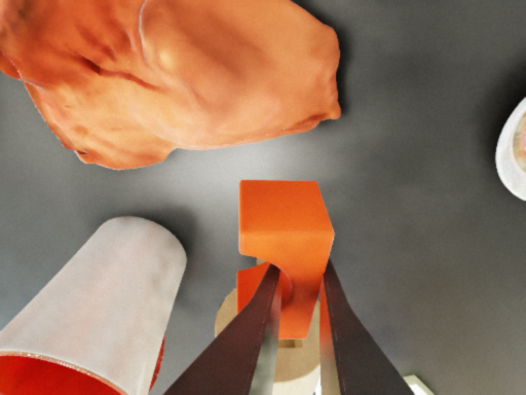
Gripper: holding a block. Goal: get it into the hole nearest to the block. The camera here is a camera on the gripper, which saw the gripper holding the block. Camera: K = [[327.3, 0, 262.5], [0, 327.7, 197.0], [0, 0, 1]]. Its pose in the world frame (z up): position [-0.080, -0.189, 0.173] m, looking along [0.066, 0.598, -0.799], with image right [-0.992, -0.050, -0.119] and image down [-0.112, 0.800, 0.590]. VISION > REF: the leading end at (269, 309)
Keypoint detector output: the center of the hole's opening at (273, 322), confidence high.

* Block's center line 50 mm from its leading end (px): (280, 225)
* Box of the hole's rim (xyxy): [246, 300, 302, 348]
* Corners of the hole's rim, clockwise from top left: (246, 300), (296, 300), (302, 347), (247, 348)
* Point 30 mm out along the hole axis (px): (277, 290)
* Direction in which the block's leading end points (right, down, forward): [-0.06, 0.80, 0.60]
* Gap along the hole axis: 0.0451 m
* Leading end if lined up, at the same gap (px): (279, 271)
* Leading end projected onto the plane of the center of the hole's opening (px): (264, 360)
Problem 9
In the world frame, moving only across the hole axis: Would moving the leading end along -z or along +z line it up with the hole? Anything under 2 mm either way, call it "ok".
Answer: -z
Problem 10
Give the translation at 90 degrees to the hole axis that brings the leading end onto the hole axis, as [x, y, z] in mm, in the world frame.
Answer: [-2.7, 0.0, -22.6]
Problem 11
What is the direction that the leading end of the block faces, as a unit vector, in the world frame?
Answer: [0.01, 1.00, 0.00]
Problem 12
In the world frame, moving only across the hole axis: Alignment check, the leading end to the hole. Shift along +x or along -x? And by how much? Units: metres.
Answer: -x, 0.0027 m
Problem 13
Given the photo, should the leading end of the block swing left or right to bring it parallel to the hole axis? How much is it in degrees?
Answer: Right, 1°
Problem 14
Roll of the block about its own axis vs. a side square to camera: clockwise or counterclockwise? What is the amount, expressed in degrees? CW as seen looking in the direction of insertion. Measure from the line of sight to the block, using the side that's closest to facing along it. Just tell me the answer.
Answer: Counterclockwise, 11°
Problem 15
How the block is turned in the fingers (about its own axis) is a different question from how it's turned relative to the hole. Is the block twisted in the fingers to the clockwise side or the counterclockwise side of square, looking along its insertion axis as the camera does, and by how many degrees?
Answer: the counterclockwise side, 11 degrees
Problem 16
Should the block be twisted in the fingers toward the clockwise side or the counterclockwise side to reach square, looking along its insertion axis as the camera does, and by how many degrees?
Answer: the clockwise side, 11 degrees
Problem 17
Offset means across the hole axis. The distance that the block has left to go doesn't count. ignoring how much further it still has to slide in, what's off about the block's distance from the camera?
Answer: it's too close
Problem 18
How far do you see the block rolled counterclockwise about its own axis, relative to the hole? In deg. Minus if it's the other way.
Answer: +1
